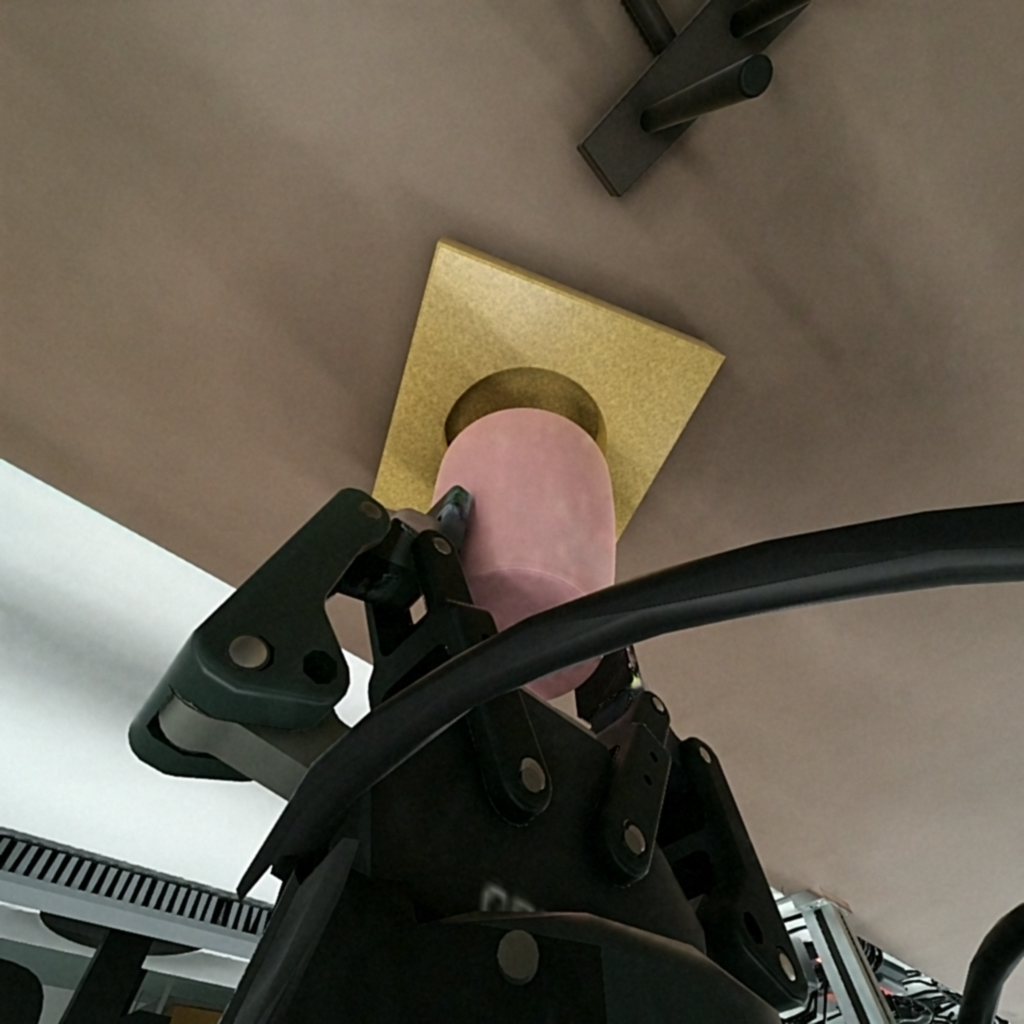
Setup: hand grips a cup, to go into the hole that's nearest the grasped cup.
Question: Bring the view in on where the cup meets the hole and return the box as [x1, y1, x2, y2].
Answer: [310, 310, 820, 820]
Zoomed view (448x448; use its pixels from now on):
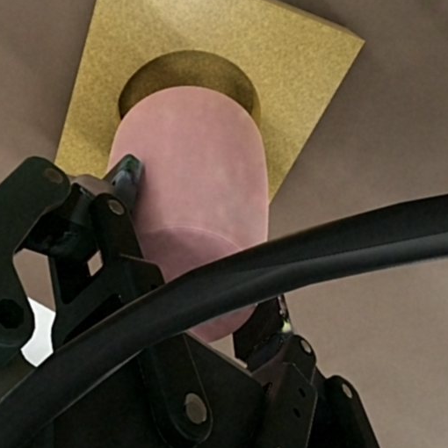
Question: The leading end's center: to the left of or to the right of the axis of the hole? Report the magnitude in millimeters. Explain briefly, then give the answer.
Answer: Leading end at (187, 159), hole at (188, 122)
Gap along the axis ≈ 23.5 mm
Pushed straight in, it lands at (185, 138)
Its miss has a component of 5.0 px to the left
Scale that way ≈ 1.73 px/mm
Offset = 5.0 / 1.73 = 2.9 mm
Answer: 2.9 mm left
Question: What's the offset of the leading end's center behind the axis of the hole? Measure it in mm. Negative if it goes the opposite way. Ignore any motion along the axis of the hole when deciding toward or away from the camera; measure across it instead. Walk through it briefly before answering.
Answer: Leading end at (187, 159), hole at (188, 122)
Gap along the axis ≈ 23.5 mm
Pushed straight in, it lands at (185, 138)
Its miss has a component of 15.9 px away from the viewer
Scale that way ≈ 1.55 px/mm
Offset = 15.9 / 1.55 = 10.3 mm
Answer: 10.3
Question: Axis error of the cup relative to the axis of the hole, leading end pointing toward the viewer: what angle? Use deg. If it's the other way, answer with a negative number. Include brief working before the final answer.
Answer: Leading end at (187, 159)
50 mm back along its center line: (185, 207)
If it were straight, that would be at (193, 215)
The difference has a component of 8.9 px toward the viewer
At about 1.8 px/mm, that's 8.9 / 1.8 = 4.9 mm
Its rear end leans asin(4.9 / 50) = 6° that way, so its leading end points away from the viewer
Answer: -6
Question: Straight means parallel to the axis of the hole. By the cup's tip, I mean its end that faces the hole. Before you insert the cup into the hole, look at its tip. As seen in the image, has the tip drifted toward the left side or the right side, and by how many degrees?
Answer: The right side, 4 degrees
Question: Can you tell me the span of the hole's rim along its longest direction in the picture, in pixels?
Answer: 146
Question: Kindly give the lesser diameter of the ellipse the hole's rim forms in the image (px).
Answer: 132
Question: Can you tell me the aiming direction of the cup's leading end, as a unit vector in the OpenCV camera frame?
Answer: [0.04, -0.46, 0.89]
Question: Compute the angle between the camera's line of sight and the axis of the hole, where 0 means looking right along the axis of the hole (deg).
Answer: 26
